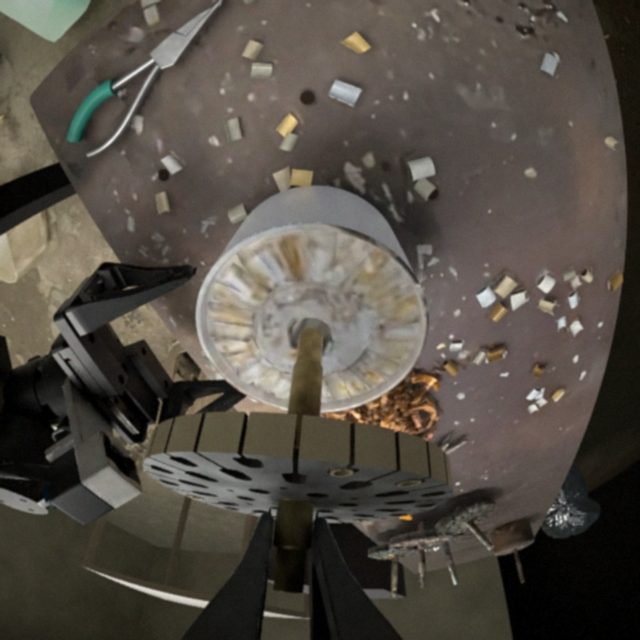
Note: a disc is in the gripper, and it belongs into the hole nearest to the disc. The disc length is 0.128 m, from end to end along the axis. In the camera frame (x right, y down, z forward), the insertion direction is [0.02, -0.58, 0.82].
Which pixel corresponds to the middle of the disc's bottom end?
(311, 335)
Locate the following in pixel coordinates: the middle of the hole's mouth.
(311, 336)
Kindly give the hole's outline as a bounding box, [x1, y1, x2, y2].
[289, 318, 333, 353]
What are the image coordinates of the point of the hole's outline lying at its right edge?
(333, 338)
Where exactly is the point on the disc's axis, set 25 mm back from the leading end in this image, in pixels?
(307, 373)
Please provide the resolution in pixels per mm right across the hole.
1.8
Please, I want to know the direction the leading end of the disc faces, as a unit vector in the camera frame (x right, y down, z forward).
[0.06, -0.74, 0.67]
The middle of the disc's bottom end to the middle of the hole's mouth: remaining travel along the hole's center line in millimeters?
2.1 mm
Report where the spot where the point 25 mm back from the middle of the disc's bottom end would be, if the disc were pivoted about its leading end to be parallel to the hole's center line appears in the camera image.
(309, 366)
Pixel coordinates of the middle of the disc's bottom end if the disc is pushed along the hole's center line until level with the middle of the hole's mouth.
(311, 333)
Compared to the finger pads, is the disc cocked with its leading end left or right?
Right
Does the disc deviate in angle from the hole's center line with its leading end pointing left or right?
Right
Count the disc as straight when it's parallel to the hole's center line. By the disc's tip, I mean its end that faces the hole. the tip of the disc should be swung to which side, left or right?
left
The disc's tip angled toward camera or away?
toward
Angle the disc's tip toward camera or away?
away
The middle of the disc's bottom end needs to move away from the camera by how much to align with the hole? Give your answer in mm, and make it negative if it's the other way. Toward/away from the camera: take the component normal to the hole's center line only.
2.7
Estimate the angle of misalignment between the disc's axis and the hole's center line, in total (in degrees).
13
